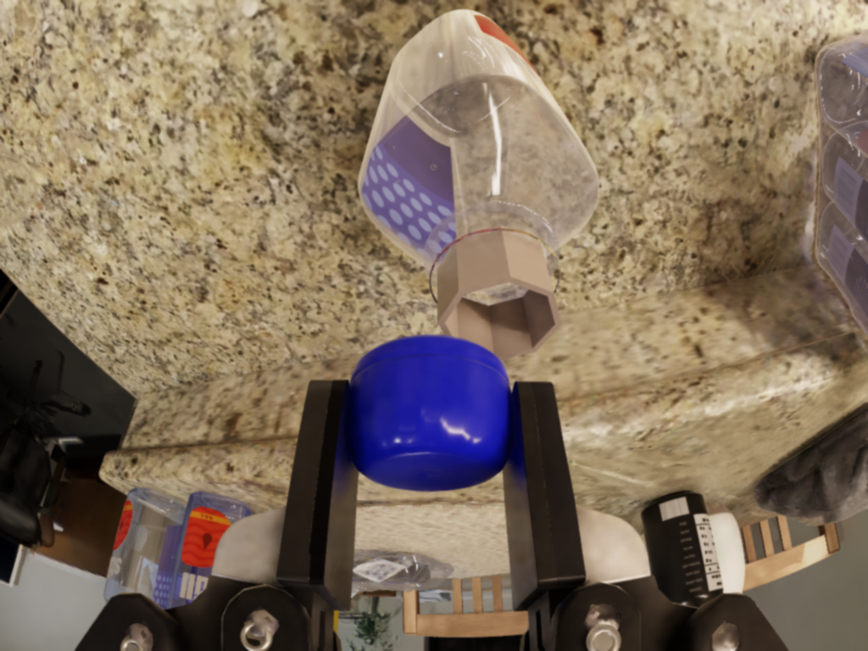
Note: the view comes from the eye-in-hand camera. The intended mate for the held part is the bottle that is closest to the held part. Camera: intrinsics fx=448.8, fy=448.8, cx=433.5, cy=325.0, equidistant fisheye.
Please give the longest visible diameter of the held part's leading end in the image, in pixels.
154

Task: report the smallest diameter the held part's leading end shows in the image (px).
79

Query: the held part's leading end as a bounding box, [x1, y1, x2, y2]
[352, 331, 506, 410]

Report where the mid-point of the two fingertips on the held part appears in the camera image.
(429, 412)

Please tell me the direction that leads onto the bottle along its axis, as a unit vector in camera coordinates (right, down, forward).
[0.00, -0.75, 0.66]

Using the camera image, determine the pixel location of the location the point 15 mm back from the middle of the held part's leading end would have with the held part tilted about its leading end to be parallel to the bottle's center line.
(429, 443)

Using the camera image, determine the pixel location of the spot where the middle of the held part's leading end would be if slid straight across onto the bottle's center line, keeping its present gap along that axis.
(506, 363)

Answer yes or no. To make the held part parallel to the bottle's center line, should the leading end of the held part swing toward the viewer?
no

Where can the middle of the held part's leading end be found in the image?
(429, 376)

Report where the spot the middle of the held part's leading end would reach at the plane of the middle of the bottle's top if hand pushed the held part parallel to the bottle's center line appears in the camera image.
(429, 337)

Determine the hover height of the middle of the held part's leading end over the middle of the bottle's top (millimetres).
10.4

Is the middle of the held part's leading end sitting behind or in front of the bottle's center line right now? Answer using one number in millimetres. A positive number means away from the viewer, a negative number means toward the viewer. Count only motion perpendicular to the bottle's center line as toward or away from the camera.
3.1

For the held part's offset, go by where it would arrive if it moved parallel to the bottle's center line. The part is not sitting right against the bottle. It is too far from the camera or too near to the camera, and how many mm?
Too far from the camera, by 3.1 mm.

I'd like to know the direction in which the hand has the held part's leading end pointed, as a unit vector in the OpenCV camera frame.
[-0.01, -0.80, 0.60]

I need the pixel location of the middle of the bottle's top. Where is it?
(501, 323)
